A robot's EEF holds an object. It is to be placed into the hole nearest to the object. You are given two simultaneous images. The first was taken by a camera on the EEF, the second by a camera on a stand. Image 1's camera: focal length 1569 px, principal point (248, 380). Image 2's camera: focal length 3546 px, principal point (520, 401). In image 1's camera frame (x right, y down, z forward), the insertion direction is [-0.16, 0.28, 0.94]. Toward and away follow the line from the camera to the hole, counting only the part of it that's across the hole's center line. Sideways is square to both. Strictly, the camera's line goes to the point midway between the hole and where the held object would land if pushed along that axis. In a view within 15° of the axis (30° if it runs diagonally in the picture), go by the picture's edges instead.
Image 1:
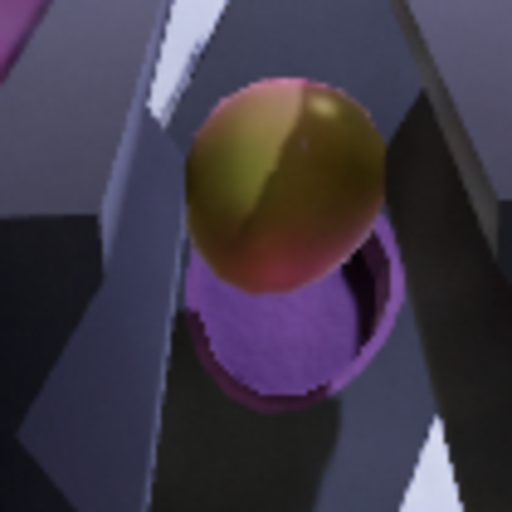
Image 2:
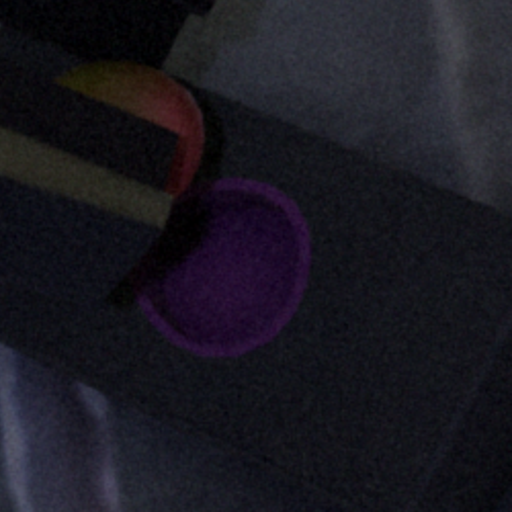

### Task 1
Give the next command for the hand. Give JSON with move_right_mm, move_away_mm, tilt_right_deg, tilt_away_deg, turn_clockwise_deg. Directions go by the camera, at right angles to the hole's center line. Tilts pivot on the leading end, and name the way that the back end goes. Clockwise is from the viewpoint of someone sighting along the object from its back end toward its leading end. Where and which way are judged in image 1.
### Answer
{"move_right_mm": 5.0, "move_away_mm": 2.6, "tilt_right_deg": 4, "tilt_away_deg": -8, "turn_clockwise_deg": 0}
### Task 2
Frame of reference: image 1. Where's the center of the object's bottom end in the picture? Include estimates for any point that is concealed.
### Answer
(280, 204)
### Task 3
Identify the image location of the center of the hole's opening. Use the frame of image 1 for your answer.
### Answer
(295, 293)
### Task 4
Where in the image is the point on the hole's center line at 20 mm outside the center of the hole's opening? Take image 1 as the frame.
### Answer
(339, 216)
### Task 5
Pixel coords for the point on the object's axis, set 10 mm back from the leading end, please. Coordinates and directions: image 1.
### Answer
(302, 137)
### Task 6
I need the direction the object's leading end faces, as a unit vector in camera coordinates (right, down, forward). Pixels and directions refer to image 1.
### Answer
[-0.16, 0.43, 0.89]
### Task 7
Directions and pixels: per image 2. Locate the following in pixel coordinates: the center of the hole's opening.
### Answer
(216, 266)
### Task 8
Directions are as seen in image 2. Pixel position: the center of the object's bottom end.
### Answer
(125, 146)
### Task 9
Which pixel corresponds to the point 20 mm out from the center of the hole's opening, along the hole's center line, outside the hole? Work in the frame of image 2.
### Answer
(128, 201)
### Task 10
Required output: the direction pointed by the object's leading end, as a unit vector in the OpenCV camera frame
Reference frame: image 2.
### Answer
[0.26, 0.33, 0.91]
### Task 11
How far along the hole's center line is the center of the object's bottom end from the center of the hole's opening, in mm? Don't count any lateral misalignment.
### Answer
22 mm
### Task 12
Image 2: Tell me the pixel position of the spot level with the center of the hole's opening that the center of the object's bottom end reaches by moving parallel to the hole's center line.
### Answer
(222, 220)
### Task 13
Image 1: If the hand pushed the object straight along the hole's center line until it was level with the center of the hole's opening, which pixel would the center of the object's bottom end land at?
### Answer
(239, 292)
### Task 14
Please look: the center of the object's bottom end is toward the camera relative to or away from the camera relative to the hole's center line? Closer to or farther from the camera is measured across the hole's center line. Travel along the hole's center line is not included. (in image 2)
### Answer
away
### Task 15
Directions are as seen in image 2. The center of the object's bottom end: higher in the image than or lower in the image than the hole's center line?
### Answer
higher
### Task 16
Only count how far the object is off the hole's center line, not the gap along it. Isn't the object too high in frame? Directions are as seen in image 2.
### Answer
Yes
